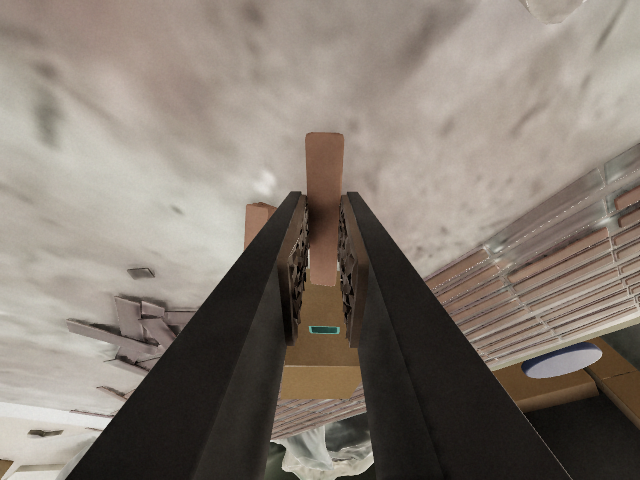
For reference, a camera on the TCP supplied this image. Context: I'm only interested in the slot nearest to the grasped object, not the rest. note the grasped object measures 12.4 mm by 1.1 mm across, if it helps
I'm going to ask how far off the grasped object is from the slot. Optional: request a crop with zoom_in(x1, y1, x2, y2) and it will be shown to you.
zoom_in(210, 200, 400, 390)
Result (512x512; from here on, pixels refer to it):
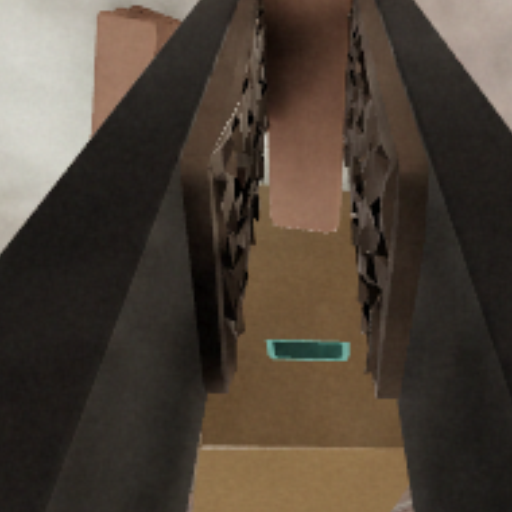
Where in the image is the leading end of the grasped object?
(304, 229)
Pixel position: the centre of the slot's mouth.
(308, 350)
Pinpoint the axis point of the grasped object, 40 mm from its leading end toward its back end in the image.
(305, 24)
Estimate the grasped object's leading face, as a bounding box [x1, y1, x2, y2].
[271, 223, 336, 235]
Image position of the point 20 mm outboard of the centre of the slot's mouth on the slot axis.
(326, 291)
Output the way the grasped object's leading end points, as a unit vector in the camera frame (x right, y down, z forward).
[0.00, 0.83, 0.56]
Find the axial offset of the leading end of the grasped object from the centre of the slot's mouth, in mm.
31.7 mm
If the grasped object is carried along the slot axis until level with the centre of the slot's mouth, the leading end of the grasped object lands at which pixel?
(280, 330)
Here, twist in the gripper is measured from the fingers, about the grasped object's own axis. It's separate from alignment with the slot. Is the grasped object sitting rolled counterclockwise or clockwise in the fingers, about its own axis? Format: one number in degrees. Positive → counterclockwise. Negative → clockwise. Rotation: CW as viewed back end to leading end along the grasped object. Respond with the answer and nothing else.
-8
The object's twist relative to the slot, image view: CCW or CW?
CW
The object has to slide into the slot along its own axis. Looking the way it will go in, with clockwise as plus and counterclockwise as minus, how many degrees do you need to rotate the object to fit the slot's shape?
-13°
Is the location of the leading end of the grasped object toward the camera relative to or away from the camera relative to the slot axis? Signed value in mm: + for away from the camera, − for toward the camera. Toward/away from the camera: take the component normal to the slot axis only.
2.3
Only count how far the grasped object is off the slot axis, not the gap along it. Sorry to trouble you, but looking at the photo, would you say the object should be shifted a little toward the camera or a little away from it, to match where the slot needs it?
toward
